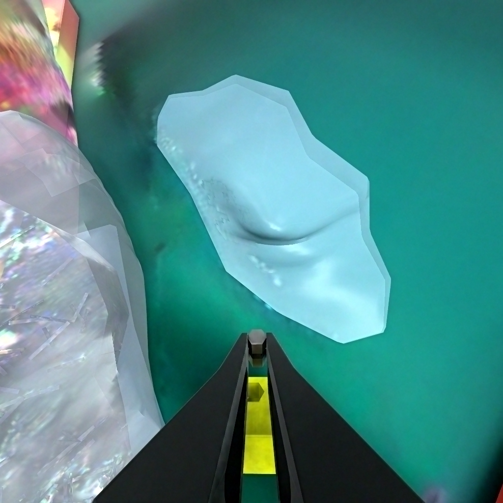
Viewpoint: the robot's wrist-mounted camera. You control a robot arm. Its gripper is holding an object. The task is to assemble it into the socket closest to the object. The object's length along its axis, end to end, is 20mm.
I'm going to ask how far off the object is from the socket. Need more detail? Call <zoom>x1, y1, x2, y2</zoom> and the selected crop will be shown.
<zoom>180, 320, 310, 450</zoom>
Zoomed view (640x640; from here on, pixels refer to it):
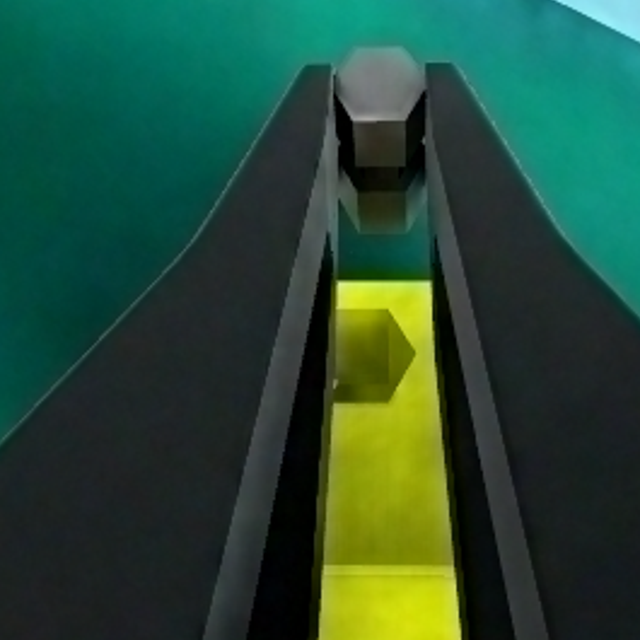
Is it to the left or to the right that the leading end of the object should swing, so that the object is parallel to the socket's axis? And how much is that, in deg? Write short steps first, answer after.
Leading end at (383,197)
20 mm back along its center line: (378,78)
If it were straight, that would be at (379,39)
The difference has a component of 2.2 px to the left
At about 9.9 px/mm, that's 2.2 / 9.9 = 0.2 mm
Its back end leans asin(0.2 / 20) = 1° that way, so its leading end points to the right
=> left, 1°
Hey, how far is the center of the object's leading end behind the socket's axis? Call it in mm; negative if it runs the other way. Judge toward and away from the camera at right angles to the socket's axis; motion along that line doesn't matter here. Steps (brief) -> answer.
Leading end at (383,197), socket at (359,353)
Gap along the axis ≈ 22.4 mm
Pushed straight in, it lands at (387,356)
Its miss has a component of 4.2 px toward the viewer
Scale that way ≈ 8.01 px/mm
Offset = 4.2 / 8.01 = 0.5 mm
=> -0.5
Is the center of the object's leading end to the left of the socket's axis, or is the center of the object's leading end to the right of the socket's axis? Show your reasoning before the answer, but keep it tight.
Leading end at (383,197), socket at (359,353)
Gap along the axis ≈ 22.4 mm
Pushed straight in, it lands at (387,356)
Its miss has a component of 27.3 px to the right
Scale that way ≈ 8.7 px/mm
Offset = 27.3 / 8.7 = 3.1 mm
=> right
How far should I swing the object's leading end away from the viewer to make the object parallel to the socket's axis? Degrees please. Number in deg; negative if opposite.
-15
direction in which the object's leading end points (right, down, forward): [0.04, 0.86, 0.51]
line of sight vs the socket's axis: 40°
